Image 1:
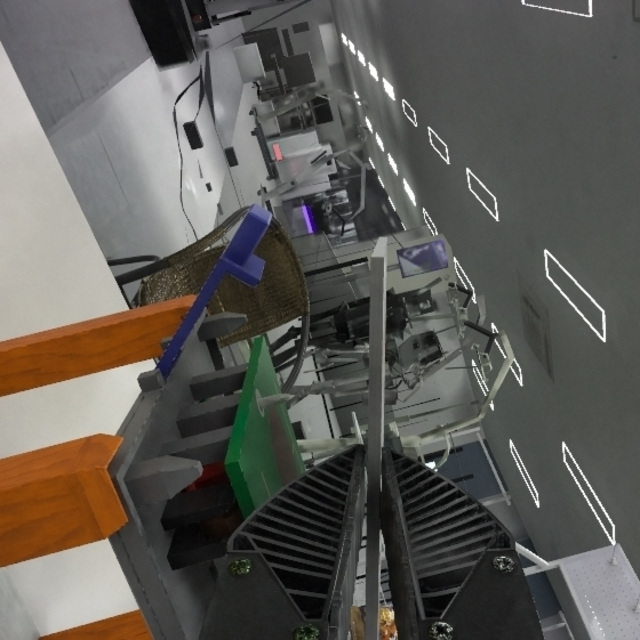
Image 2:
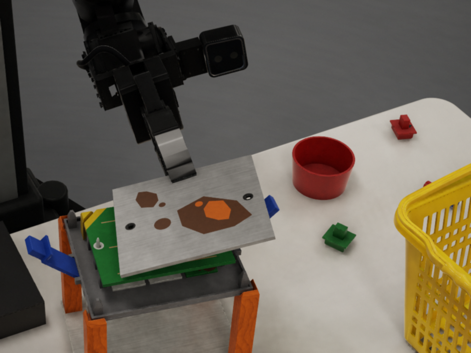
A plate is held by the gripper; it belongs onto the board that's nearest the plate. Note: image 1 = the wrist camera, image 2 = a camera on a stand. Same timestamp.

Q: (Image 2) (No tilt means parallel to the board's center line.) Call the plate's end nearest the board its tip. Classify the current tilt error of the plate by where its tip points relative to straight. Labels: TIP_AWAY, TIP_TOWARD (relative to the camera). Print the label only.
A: TIP_TOWARD
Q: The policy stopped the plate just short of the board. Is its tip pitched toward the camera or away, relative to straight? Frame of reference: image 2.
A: Its tip is pitched toward the camera.
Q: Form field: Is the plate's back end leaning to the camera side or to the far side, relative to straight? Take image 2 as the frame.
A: The back end leans 2.6° to the far side.
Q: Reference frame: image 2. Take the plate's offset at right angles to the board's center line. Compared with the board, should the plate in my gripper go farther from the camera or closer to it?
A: It should go farther from the camera.
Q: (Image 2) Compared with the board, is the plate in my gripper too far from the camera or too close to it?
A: It's too close to the camera.
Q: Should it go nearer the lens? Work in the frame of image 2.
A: No
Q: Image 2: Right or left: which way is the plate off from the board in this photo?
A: It's off to the right.
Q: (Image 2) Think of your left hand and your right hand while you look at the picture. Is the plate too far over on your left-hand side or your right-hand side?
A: It's too far over on the right-hand side.
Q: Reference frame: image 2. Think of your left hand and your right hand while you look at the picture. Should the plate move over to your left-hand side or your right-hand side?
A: It should move over to the left-hand side.
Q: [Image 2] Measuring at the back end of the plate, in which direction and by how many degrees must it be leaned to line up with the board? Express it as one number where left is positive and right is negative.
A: -15.4°
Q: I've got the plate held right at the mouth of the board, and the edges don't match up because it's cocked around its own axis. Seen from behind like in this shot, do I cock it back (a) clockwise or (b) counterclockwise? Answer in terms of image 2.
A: b
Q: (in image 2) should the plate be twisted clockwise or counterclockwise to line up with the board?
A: counterclockwise
